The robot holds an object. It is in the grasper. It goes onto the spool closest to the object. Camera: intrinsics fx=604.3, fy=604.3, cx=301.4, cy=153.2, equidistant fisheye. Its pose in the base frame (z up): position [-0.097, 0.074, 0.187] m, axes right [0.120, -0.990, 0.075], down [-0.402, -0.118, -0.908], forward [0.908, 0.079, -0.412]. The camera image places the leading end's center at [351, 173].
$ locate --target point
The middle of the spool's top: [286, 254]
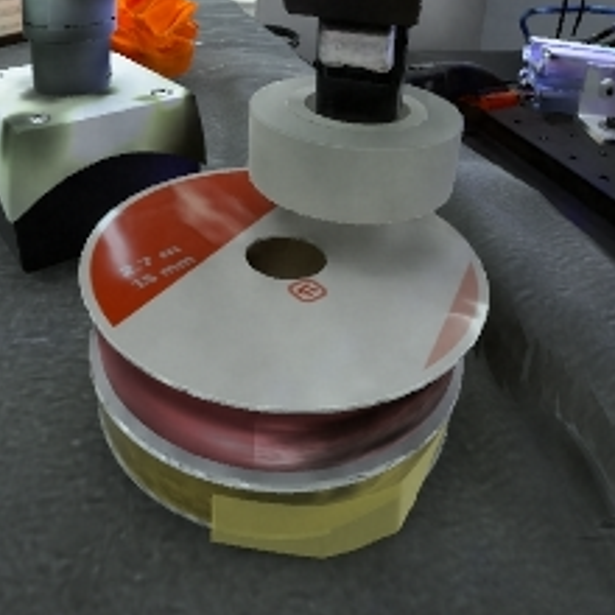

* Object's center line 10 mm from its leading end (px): [354, 138]
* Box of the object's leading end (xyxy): [248, 133, 452, 225]
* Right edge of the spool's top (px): [486, 272]
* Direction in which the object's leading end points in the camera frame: [-0.05, 0.91, 0.41]
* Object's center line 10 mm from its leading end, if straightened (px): [355, 138]
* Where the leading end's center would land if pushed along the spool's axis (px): [346, 214]

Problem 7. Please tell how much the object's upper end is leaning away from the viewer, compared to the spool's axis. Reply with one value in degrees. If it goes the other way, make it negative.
0

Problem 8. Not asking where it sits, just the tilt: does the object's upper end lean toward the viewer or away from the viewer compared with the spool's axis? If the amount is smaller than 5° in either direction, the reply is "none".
none

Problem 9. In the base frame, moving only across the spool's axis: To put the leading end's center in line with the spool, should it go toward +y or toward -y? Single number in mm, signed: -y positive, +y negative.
-13

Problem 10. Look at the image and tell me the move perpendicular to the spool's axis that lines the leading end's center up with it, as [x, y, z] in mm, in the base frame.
[-23.2, 13.3, 0.0]

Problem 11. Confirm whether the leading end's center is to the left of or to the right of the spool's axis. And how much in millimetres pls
14 mm right

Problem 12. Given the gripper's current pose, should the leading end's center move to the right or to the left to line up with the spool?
Left

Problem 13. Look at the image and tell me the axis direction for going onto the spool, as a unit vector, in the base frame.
[0.00, 0.00, -1.00]

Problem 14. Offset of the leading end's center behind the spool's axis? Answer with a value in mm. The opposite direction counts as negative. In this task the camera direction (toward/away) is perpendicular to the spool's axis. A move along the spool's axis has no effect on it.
23

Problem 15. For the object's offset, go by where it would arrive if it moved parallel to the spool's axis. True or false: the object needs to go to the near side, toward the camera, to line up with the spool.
True
